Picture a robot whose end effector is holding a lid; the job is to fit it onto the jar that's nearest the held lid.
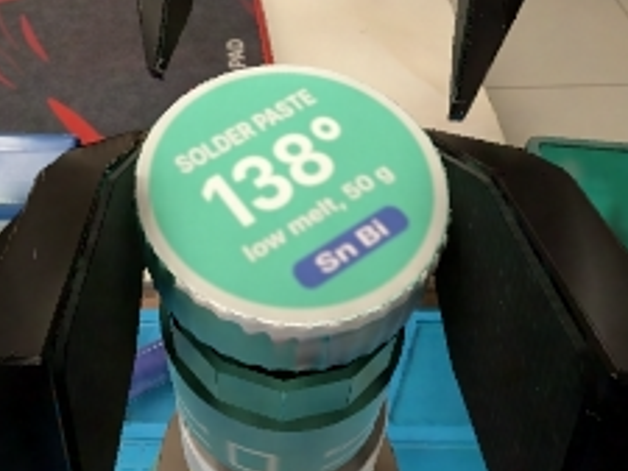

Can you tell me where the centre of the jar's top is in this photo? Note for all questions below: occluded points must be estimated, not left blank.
(281, 271)
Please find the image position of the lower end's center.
(284, 227)
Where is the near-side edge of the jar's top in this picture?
(274, 392)
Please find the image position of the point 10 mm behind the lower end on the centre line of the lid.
(287, 185)
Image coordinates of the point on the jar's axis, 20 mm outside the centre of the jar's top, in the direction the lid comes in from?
(287, 177)
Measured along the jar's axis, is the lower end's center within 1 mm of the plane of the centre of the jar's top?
No
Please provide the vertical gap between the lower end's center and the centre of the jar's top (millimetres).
5 mm
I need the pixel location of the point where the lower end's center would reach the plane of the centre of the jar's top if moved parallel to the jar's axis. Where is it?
(282, 250)
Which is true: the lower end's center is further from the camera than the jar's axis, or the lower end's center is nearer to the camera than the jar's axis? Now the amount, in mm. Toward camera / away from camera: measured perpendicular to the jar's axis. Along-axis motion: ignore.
Further, 3 mm
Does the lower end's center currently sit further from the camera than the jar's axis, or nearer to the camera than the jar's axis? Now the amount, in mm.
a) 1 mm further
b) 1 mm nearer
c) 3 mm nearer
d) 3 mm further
d
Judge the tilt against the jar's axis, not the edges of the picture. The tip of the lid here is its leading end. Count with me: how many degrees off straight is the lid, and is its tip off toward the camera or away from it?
5 degrees, away from the camera.
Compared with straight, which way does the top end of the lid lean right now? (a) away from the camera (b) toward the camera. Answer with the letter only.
b
